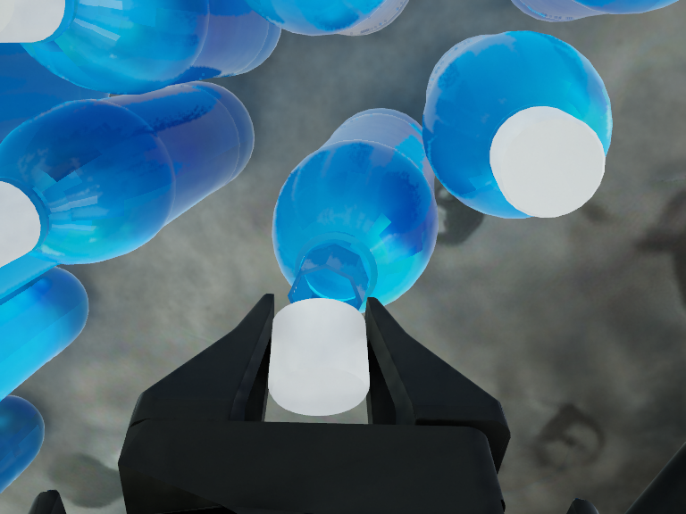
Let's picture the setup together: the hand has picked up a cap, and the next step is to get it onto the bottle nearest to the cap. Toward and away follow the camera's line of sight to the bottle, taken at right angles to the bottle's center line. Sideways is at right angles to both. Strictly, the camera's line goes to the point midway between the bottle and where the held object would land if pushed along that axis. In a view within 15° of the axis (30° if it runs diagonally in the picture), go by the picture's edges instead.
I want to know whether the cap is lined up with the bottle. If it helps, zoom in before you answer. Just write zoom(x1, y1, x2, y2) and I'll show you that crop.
zoom(230, 230, 440, 440)
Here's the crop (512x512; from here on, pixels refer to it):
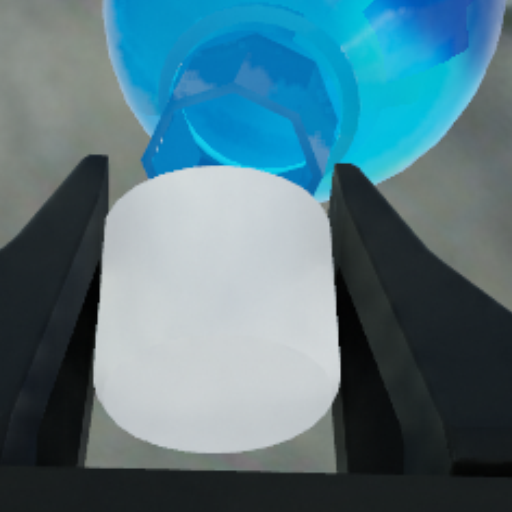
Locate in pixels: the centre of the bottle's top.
(231, 168)
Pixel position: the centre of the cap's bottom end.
(216, 238)
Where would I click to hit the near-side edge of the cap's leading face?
(259, 170)
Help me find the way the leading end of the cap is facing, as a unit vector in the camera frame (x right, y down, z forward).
[-0.03, -0.73, 0.68]
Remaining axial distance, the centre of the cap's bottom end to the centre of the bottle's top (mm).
8.3 mm
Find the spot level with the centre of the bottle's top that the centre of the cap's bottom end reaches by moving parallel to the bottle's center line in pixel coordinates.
(227, 211)
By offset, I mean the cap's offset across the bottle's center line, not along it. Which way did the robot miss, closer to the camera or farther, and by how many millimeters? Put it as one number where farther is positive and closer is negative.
+6.3 mm
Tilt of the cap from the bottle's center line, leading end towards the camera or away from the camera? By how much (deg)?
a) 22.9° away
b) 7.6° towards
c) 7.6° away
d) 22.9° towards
d
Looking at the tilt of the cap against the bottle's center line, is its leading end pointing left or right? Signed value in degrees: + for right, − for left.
-17.7
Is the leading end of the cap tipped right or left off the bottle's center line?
Left
